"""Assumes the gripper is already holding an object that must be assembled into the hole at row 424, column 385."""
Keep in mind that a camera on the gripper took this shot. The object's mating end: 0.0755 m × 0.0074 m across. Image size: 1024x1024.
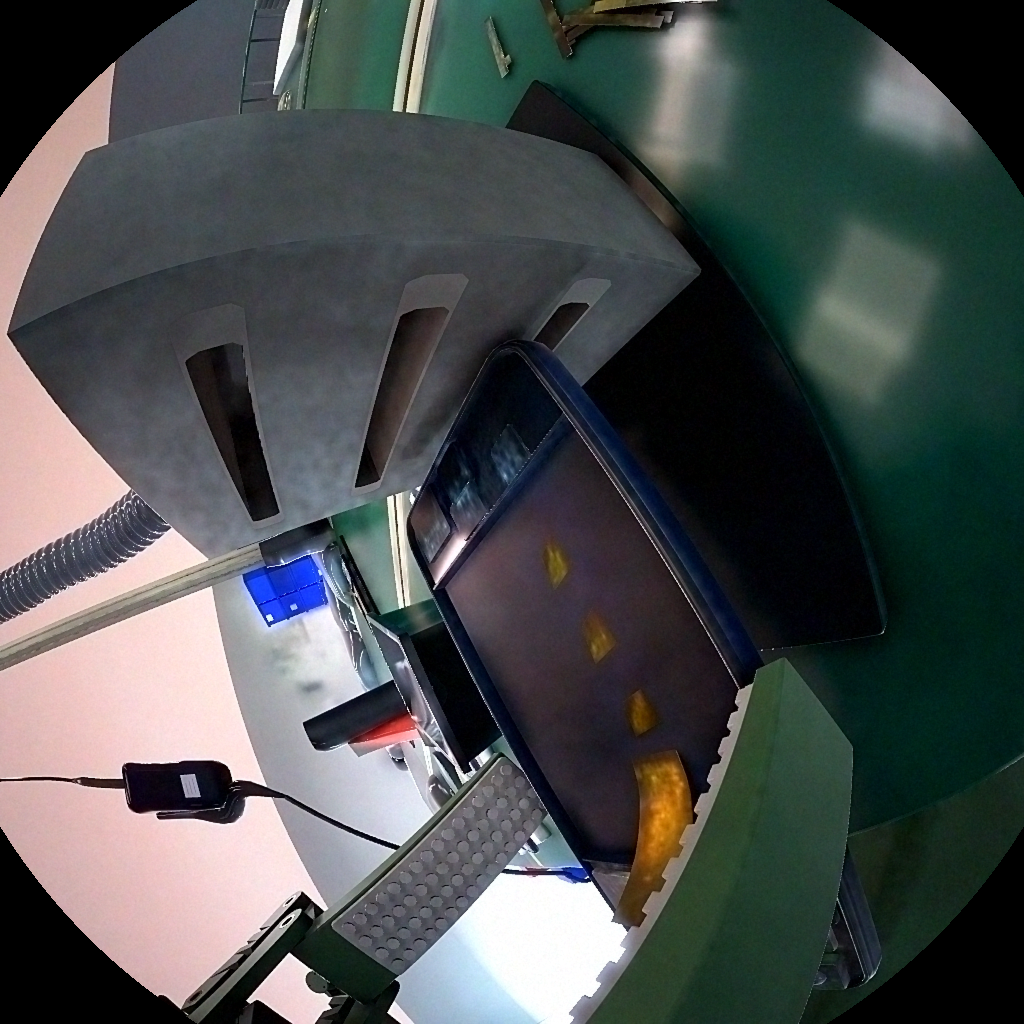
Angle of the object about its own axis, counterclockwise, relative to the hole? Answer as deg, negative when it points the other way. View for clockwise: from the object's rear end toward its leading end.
-10

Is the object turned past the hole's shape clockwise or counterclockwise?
clockwise

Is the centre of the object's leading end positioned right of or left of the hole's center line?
right

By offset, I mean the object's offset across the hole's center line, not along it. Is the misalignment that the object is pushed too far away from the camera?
Yes

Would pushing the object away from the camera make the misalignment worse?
Yes

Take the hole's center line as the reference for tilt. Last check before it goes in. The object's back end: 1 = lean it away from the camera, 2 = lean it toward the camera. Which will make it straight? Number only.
1

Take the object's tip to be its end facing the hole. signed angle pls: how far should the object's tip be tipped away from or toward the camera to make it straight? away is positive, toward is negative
-14°
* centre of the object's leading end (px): [449, 444]
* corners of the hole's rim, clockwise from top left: [402, 310], [451, 305], [379, 481], [354, 489]
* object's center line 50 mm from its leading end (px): [547, 625]
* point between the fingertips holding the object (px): [636, 739]
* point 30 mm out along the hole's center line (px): [433, 542]
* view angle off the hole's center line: 65 degrees
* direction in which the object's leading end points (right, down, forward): [-0.46, -0.82, 0.35]
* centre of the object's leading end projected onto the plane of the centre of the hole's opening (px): [438, 418]
